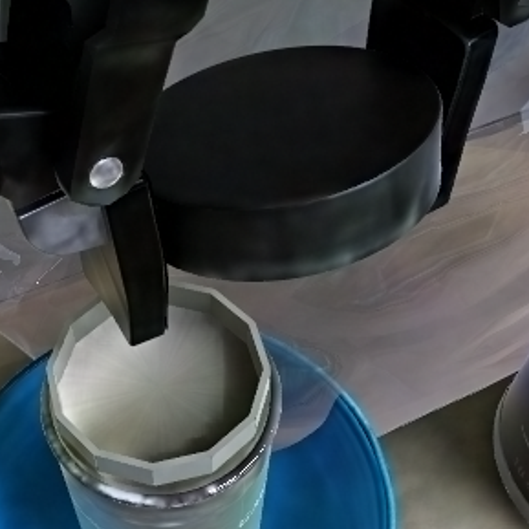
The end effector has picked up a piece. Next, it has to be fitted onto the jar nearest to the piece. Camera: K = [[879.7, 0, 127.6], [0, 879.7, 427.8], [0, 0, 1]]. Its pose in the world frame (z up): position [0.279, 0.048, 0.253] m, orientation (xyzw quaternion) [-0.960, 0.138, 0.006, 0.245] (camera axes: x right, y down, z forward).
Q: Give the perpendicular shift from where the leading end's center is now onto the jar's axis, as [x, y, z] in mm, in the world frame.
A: [-24.7, -5.4, 0.0]
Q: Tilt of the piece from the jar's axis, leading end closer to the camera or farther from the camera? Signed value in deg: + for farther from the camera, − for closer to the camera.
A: -15
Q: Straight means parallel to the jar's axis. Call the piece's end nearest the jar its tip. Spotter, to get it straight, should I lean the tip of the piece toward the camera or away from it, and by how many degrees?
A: Away from the camera, 15°
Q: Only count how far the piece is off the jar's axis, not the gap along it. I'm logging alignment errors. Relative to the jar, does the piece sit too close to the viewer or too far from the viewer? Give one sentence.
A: It sits too far from the viewer.
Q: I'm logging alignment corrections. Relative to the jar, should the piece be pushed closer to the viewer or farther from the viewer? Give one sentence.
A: It should be pushed closer to the viewer.
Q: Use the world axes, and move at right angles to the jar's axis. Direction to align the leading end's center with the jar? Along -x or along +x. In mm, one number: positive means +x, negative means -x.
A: -24.7
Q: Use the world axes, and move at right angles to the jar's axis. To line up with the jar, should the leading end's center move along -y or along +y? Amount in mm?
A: 5.4 mm -y
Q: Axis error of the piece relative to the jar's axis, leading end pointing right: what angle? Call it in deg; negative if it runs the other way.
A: +9
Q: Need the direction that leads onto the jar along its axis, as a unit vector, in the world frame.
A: [0.00, 0.00, -1.00]
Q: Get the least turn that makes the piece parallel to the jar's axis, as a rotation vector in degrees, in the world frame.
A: [17, 4, 0]
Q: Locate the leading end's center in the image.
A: [280, 187]
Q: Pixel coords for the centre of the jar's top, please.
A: [156, 367]
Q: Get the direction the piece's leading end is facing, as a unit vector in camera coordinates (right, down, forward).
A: [0.22, 0.68, 0.70]
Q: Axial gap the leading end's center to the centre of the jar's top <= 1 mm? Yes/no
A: no
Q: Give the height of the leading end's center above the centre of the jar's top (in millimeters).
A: 35.5
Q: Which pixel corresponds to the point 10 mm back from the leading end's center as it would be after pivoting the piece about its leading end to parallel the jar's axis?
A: [285, 142]
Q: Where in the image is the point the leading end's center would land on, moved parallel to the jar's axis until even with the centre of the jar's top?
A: [267, 313]
